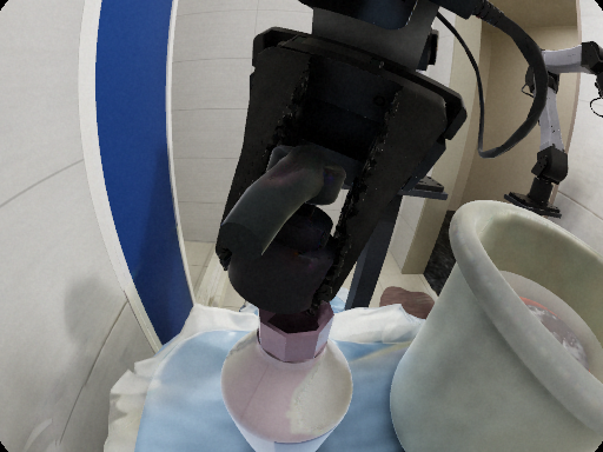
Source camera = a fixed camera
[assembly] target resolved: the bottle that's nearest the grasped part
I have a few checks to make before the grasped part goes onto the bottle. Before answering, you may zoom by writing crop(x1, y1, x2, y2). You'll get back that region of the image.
crop(160, 100, 480, 420)
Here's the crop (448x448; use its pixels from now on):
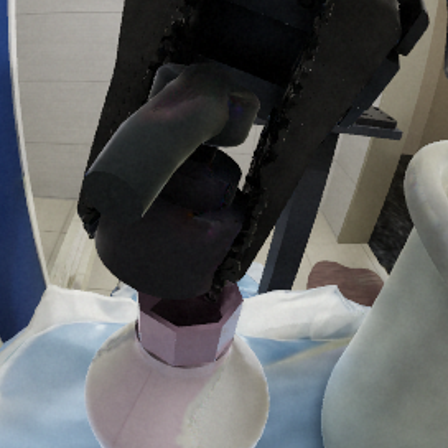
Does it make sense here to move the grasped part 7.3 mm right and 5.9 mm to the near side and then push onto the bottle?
No. Tilt the grasped part's rear end 13.6° left and 2.2° to the near side, pivoting on its lower end. Then make that move, and push it straight on.
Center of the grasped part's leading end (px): [159, 249]
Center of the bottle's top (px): [189, 289]
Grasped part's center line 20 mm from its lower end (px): [186, 175]
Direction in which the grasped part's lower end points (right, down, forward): [-0.32, 0.85, 0.42]
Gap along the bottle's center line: 6.7 mm
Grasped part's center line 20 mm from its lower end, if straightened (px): [162, 173]
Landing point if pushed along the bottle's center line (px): [159, 270]
